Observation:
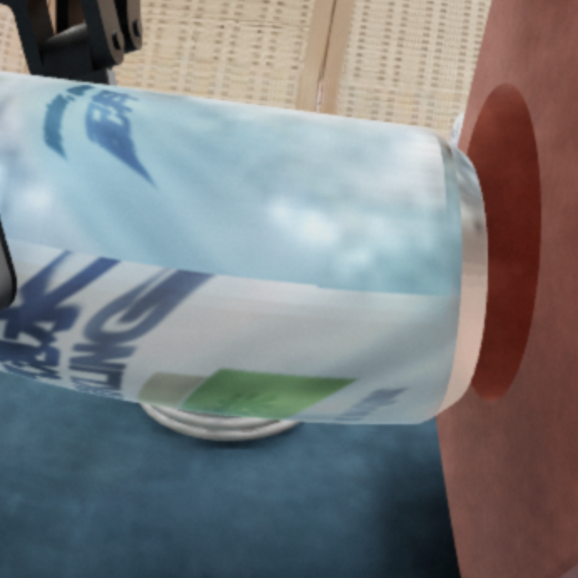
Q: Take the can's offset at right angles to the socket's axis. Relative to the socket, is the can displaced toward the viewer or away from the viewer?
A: Away from the viewer

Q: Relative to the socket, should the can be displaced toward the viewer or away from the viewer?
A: Toward the viewer

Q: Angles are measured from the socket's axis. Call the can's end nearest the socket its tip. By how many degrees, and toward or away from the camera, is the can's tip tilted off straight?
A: 4 degrees, away from the camera.

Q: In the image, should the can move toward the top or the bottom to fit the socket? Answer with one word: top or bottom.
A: top
